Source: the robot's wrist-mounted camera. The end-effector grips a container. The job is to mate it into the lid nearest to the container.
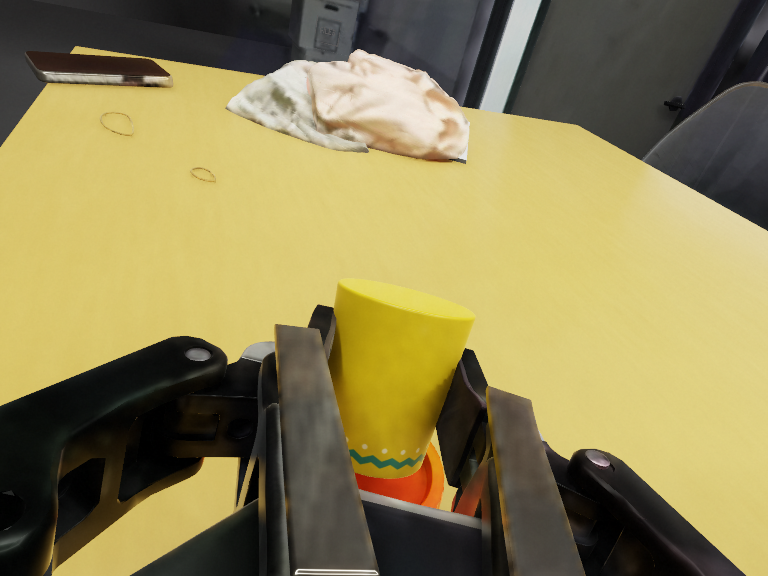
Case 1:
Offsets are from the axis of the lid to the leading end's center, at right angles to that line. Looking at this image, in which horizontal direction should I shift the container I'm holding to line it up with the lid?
To the right.
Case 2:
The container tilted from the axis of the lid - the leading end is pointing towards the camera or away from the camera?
towards
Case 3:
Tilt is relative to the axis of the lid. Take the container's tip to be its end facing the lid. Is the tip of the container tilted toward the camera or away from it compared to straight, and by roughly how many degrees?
Toward the camera, 25°
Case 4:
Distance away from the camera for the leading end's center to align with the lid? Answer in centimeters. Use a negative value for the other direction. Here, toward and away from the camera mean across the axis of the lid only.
0.63
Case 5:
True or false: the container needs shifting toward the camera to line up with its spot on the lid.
False
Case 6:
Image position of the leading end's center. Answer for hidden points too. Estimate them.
[367, 447]
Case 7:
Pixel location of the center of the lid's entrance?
[375, 463]
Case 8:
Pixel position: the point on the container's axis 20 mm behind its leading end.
[383, 387]
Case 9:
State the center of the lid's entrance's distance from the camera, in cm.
17.4 cm
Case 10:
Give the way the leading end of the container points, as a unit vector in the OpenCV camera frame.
[-0.24, 0.96, 0.13]
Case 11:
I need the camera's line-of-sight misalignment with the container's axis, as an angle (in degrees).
64
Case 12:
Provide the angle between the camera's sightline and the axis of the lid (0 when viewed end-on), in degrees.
38
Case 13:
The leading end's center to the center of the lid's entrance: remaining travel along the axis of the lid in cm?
1.39 cm
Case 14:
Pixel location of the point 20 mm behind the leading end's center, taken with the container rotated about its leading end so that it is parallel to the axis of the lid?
[382, 404]
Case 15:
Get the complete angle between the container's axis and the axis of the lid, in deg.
25
